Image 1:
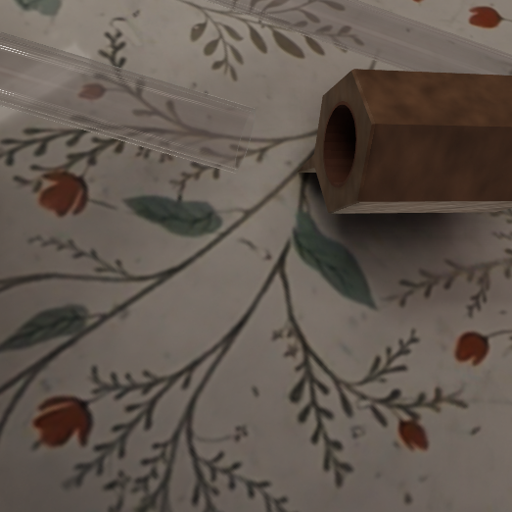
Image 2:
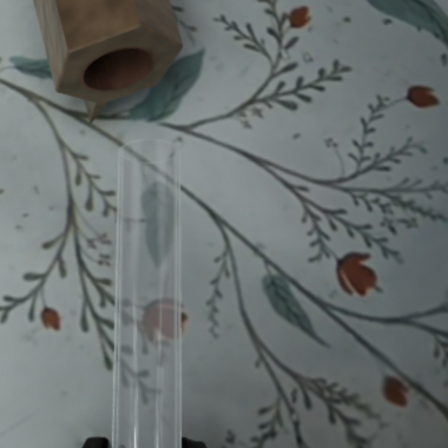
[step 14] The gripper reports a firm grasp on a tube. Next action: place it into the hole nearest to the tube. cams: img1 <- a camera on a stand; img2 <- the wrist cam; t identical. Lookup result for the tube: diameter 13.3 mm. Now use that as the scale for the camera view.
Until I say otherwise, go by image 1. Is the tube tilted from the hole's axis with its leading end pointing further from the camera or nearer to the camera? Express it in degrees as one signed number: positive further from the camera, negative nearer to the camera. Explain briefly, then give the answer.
If it were straight, the tube would be seen about 75° from end-on
It's seen about 81° from end-on
Its tail end leans 81 - 75 = 6° further from the camera, so its leading end points nearer to the camera
So: -6
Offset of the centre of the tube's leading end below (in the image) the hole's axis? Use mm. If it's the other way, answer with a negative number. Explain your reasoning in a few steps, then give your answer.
Leading end at (244, 141), hole at (339, 145)
Gap along the axis ≈ 22.0 mm
Pushed straight in, it lands at (345, 142)
Its miss has a component of 2.5 px toward the top of the picture
Scale that way ≈ 4.84 px/mm
Offset = 2.5 / 4.84 = 0.5 mm
So: -0.5
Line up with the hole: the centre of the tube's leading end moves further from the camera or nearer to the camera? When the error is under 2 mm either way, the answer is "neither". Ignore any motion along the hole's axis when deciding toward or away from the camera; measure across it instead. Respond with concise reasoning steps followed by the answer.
Image 1: leading end at (244, 141), hole at (339, 145)
Image 2: leading end at (149, 151), hole at (118, 70)
Let g be the gap along the axis, d the offset away from image 1's camera, and s the offset downward in image 1
s ≈ -0.5 mm
In image 1 it looks 18.8 mm out along the axis: 0.92 g + 0.4 d = 18.8
In image 2 it looks 1.8 mm across the axis (right is positive): -0.65 d + 0.76 s = 1.8
Solving: g = 21.9 mm, d = -3.4 mm
So: Further
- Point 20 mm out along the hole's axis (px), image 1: (249, 143)
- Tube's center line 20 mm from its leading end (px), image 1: (148, 112)
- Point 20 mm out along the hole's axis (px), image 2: (140, 150)
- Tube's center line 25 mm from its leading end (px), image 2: (148, 265)
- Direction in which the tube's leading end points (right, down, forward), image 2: [0.02, -0.97, 0.22]
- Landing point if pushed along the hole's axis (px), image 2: (124, 61)
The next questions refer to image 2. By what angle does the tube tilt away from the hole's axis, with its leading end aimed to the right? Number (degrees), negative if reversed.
15
